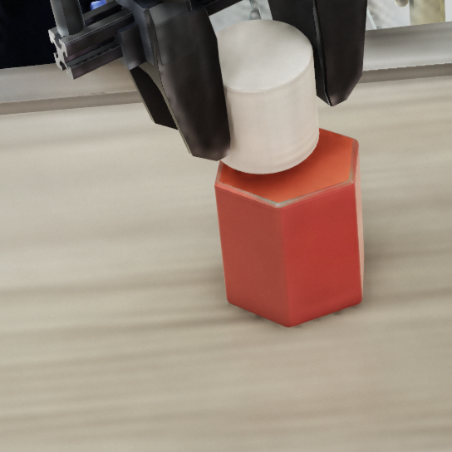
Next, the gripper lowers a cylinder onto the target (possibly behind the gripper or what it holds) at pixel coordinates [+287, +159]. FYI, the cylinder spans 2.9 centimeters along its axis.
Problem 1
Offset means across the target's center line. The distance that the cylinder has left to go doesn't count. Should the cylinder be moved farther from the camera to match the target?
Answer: No
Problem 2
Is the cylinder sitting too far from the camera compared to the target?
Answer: Yes
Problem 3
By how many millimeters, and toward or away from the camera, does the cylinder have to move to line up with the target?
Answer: 3 mm toward the camera.
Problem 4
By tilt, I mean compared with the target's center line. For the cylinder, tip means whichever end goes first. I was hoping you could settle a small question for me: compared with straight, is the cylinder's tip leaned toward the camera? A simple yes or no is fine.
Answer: No
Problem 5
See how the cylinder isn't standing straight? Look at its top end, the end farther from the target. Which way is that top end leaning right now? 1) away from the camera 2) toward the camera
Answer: 2
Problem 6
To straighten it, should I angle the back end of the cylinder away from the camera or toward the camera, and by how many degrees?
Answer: Away from the camera, 11 degrees
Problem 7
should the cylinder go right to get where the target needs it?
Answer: yes
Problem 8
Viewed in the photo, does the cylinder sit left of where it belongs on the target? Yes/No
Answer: Yes
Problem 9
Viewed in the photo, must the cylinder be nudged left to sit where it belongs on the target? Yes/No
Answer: No
